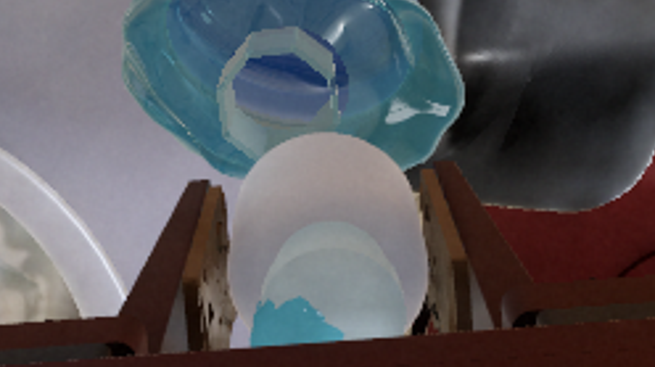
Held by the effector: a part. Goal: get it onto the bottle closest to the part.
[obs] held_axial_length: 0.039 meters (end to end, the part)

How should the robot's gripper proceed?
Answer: Shift the part 9.5 mm to the left and 9.9 mm toward the viewer. Then push it straight on.
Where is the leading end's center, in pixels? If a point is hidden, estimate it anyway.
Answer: [325, 220]
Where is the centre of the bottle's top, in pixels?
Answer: [278, 106]
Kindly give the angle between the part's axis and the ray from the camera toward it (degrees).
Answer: 23 degrees
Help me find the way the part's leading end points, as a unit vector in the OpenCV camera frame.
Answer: [0.02, -0.17, 0.99]
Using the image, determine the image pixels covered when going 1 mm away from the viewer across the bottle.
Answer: 4.9
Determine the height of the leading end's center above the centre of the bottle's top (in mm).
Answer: 34.8 mm
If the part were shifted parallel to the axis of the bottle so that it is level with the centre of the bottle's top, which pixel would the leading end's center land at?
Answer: [323, 156]
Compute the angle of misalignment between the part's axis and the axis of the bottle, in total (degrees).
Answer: 2 degrees
